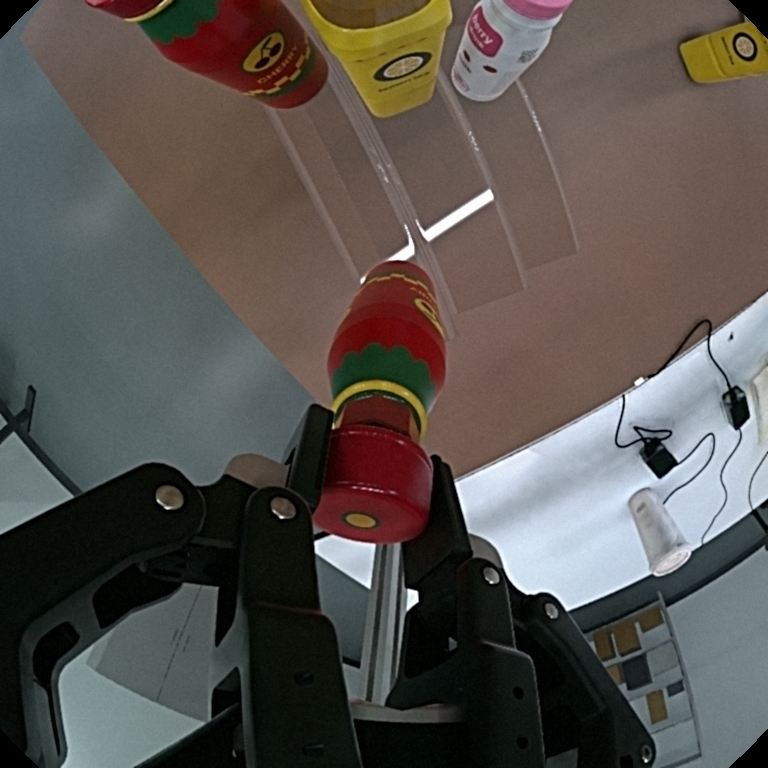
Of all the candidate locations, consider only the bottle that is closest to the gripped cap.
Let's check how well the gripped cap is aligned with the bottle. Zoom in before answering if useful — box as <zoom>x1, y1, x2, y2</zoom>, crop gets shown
<zoom>290, 340, 500, 550</zoom>
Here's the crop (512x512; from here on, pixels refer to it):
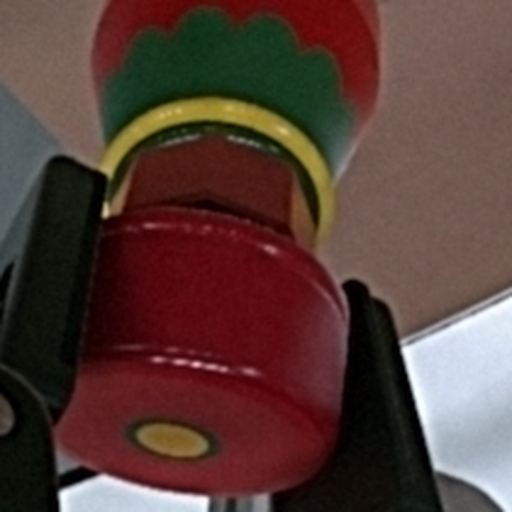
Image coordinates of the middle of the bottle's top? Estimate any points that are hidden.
x=202, y=280
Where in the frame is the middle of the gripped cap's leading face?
x=198, y=300
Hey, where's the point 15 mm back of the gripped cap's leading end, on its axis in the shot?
x=177, y=410
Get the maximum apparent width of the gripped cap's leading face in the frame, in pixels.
298 px
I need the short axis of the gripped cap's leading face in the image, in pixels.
168 px
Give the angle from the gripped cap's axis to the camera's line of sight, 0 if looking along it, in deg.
56°
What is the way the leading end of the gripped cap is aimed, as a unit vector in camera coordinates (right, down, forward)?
[0.13, -0.67, 0.73]
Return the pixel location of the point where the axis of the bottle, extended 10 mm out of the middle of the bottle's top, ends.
x=194, y=332
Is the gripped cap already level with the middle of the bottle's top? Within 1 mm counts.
No
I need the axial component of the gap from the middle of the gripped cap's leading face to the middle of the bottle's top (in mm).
11.2 mm
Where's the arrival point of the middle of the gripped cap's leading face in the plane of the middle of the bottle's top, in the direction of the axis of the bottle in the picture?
x=207, y=241
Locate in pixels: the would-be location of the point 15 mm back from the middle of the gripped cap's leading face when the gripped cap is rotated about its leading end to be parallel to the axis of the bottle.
x=184, y=395
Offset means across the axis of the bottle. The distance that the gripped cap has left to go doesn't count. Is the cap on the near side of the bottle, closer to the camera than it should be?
Yes
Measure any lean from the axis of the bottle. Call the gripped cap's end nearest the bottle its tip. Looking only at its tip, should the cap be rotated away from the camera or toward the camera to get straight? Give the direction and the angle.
Away from the camera, 12°
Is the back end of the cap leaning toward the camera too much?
No
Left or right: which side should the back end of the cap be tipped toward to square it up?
Right
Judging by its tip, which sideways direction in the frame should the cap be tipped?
Left
